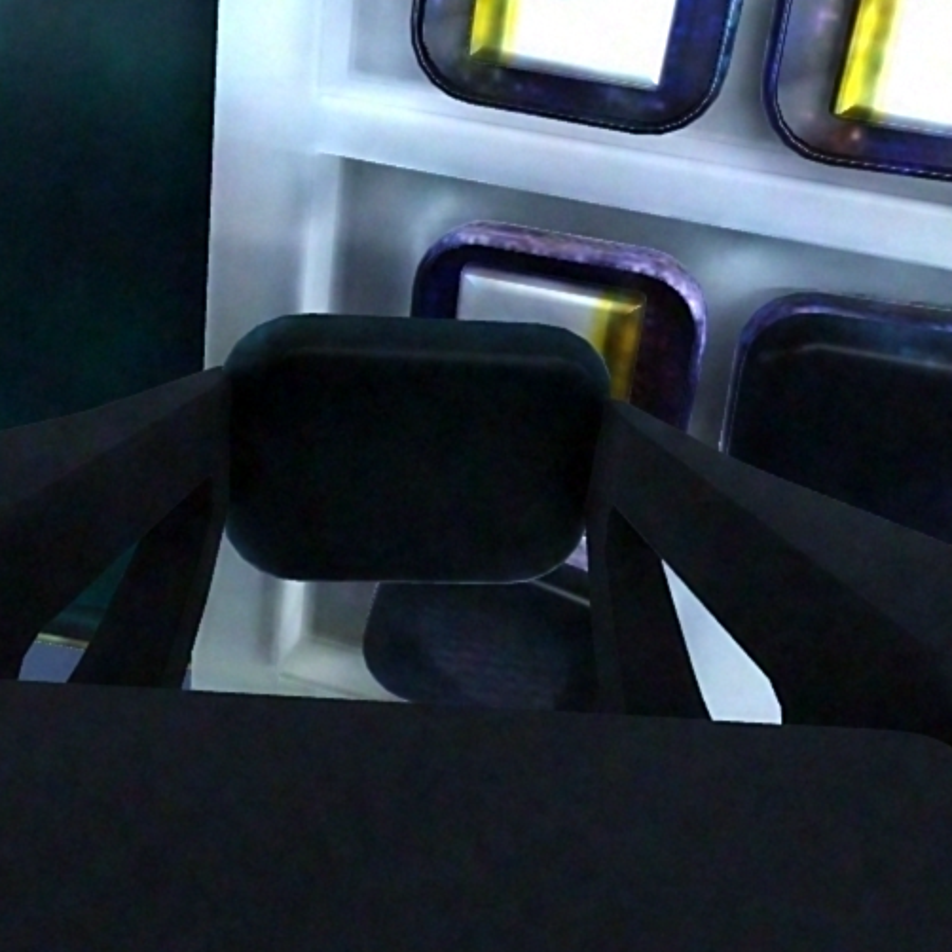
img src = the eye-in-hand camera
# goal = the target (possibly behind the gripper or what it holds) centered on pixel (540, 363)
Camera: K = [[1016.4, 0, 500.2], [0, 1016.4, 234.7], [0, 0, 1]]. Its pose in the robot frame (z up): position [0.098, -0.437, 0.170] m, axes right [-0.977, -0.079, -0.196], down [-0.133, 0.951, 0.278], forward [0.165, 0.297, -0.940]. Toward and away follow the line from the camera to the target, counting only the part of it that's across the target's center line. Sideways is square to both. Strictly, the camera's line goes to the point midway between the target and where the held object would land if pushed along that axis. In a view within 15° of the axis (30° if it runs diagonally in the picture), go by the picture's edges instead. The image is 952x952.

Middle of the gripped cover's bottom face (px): [414, 454]
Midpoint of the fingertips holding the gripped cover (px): [418, 429]
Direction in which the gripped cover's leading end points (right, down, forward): [-0.10, -0.42, 0.90]
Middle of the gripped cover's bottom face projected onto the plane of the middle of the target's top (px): [481, 337]
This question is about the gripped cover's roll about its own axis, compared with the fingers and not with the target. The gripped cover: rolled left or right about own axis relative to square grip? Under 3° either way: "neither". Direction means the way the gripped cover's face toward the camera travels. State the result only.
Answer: neither
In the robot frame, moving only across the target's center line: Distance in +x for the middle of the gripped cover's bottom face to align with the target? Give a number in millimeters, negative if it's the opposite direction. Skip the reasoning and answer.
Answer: -9.7
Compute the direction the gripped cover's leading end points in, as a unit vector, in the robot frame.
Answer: [0.30, -0.13, -0.94]
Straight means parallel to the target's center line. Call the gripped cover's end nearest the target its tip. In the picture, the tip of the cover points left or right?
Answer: left
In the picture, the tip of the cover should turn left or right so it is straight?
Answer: right
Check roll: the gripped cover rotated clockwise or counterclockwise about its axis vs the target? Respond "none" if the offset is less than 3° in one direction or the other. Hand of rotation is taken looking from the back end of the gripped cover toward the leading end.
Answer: none
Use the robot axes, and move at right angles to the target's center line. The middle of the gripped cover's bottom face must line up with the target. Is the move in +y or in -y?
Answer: +y
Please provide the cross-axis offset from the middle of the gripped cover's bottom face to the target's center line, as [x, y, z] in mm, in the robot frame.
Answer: [-9.7, 2.9, 0.0]
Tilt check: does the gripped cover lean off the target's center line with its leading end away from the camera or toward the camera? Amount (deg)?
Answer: Toward, 1°
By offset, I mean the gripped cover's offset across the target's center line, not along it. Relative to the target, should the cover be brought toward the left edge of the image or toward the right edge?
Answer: It should be brought toward the right edge.
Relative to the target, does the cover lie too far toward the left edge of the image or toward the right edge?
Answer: It lies too far toward the left edge.
